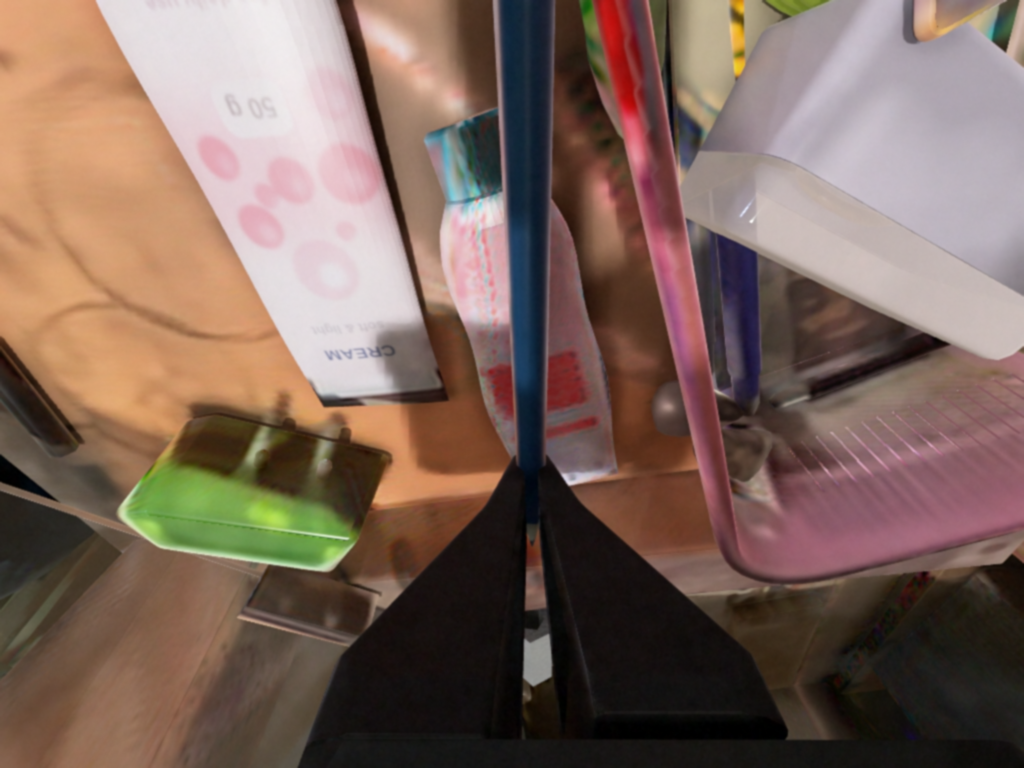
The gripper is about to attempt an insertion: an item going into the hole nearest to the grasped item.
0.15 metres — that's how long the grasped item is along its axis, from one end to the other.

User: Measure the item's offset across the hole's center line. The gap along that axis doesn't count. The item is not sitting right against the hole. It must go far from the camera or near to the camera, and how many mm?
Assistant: Far from the camera, by 2 mm.

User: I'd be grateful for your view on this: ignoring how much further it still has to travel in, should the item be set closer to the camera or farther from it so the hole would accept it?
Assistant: farther

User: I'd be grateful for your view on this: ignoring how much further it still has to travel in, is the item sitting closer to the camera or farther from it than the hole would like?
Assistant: closer

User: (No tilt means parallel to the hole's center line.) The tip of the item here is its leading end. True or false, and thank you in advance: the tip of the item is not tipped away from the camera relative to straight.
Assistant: False

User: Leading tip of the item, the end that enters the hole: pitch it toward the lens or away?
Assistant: Toward the lens

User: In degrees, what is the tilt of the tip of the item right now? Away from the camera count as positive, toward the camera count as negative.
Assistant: +5°

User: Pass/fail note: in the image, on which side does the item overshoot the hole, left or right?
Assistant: Right

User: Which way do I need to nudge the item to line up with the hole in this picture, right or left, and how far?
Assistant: Left, 2 mm
